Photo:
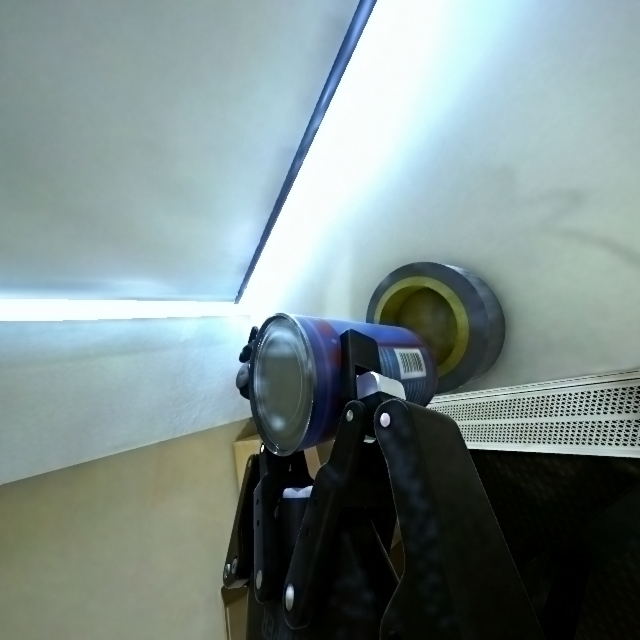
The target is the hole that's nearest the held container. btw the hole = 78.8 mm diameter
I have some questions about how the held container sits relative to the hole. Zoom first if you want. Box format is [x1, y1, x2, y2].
[230, 190, 510, 470]
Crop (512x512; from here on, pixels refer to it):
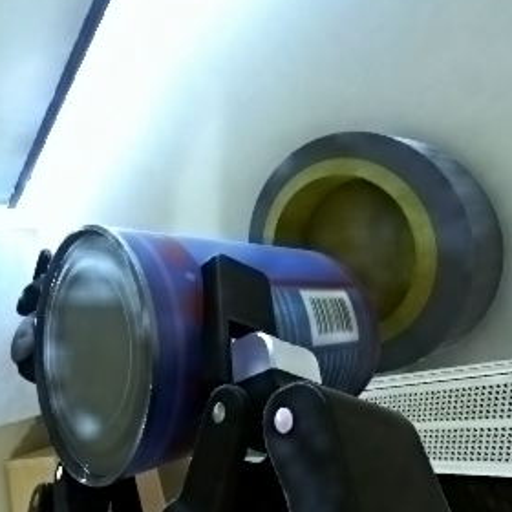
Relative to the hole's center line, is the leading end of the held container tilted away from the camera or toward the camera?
away
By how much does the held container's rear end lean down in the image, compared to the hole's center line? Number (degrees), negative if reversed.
-6
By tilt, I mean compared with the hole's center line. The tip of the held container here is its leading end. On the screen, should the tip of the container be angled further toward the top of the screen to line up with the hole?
Yes
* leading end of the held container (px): (301, 328)
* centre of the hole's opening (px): (333, 252)
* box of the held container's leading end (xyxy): [242, 250, 381, 411]
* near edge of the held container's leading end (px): (379, 322)
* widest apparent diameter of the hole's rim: 158 px
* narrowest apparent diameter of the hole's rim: 142 px
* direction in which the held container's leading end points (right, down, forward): [0.79, 0.09, 0.61]
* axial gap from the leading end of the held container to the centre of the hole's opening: 28.3 mm
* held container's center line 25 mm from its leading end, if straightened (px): (264, 337)
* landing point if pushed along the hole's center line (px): (336, 319)
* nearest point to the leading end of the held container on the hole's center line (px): (297, 255)
